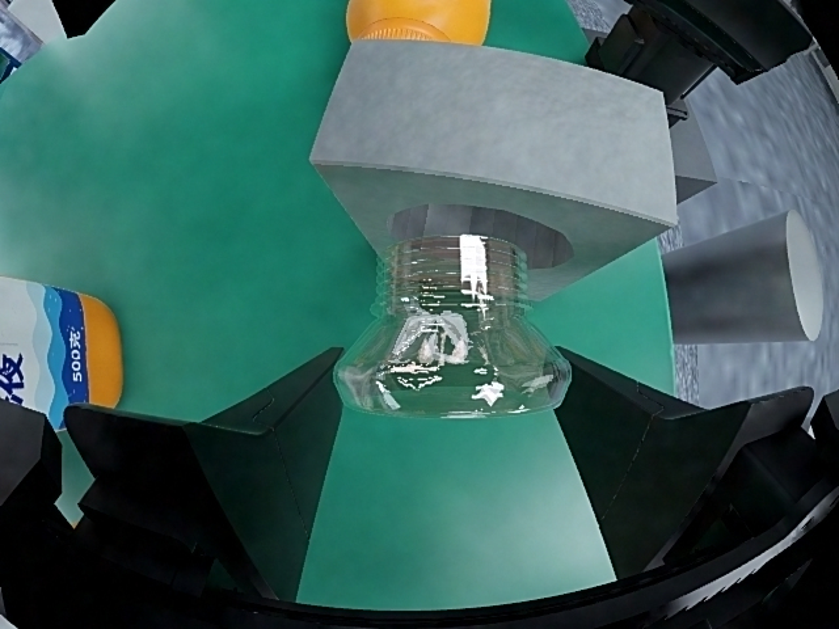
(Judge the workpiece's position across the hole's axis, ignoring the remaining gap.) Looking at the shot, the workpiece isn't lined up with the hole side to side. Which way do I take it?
Right

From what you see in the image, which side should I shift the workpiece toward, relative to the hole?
The right

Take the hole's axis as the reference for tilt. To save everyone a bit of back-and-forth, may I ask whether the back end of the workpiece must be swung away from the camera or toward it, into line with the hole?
Away

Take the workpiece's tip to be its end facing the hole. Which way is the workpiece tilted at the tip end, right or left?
Left

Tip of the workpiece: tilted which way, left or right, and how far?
10° to the left

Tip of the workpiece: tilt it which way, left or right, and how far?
10° to the right
